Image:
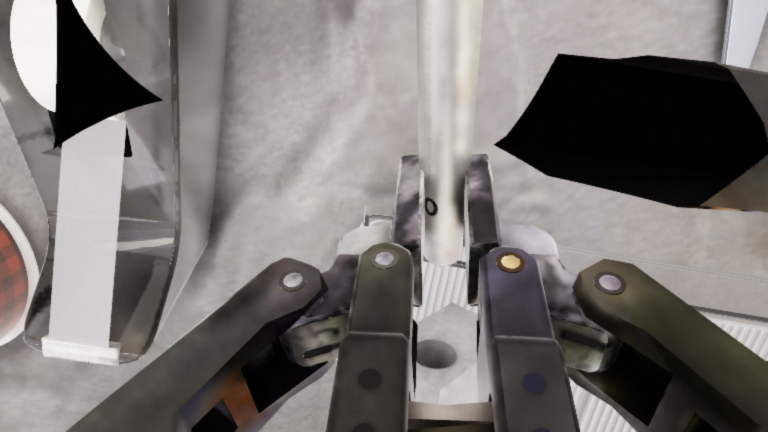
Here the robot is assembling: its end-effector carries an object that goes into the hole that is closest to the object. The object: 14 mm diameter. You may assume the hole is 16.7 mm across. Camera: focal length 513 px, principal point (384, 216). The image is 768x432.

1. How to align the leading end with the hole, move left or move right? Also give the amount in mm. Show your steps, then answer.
Leading end at (441, 266), hole at (433, 353)
Gap along the axis ≈ 35.2 mm
Pushed straight in, it lands at (432, 354)
Its miss has a component of 1.5 px left
Scale that way ≈ 2.82 px/mm
Offset = 1.5 / 2.82 = 0.5 mm
Answer: Right, 0.5 mm
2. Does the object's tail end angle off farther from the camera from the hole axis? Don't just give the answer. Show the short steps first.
If it were straight, the object would be seen about 64° from end-on
It's seen about 37° from end-on
Its tail end leans 64 - 37 = 27° closer to the camera, so its leading end points farther from the camera
Answer: No
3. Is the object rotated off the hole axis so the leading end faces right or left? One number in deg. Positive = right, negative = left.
+3
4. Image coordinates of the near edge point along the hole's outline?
(432, 368)
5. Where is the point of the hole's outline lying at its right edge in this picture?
(457, 357)
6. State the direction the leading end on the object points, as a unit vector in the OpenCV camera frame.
[0.07, 0.68, 0.73]
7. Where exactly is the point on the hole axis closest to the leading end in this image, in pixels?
(443, 265)
